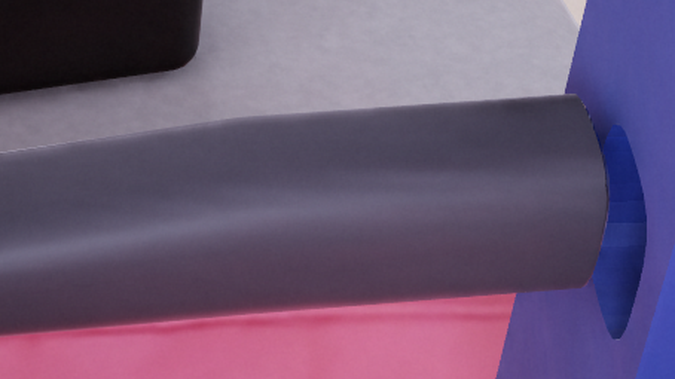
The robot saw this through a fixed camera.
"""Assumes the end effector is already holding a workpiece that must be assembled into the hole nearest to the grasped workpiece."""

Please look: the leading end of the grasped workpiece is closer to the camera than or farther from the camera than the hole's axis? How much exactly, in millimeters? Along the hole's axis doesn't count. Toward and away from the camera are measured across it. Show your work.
Leading end at x=582, y=191, hole at x=616, y=232
Gap along the axis ≈ 3.6 mm
Pushed straight in, it lands at x=608, y=190
Its miss has a component of 6.4 px farther from the camera
Scale that way ≈ 2.05 px/mm
Offset = 6.4 / 2.05 = 3.1 mm
Answer: 3.1 mm farther

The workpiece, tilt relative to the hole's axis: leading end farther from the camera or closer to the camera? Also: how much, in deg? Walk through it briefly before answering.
Leading end at x=582, y=191
50 mm back along its center line: x=210, y=216
If it were straight, that would be at x=206, y=202
The difference has a component of 2.9 px closer to the camera
At about 1.12 px/mm, that's 2.9 / 1.12 = 2.6 mm
Its rear end leans asin(2.6 / 50) = 3° that way, so its leading end points farther from the camera
Answer: 3° farther

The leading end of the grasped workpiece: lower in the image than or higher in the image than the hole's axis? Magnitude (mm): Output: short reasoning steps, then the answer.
Leading end at x=582, y=191, hole at x=616, y=232
Gap along the axis ≈ 3.6 mm
Pushed straight in, it lands at x=608, y=190
Its miss has a component of 42.2 px up in the image
Scale that way ≈ 7.57 px/mm
Offset = 42.2 / 7.57 = 5.6 mm
Answer: 5.6 mm higher

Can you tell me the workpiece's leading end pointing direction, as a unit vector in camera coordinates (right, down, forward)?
[0.96, -0.06, 0.29]

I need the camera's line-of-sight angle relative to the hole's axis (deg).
74

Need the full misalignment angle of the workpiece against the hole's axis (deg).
4
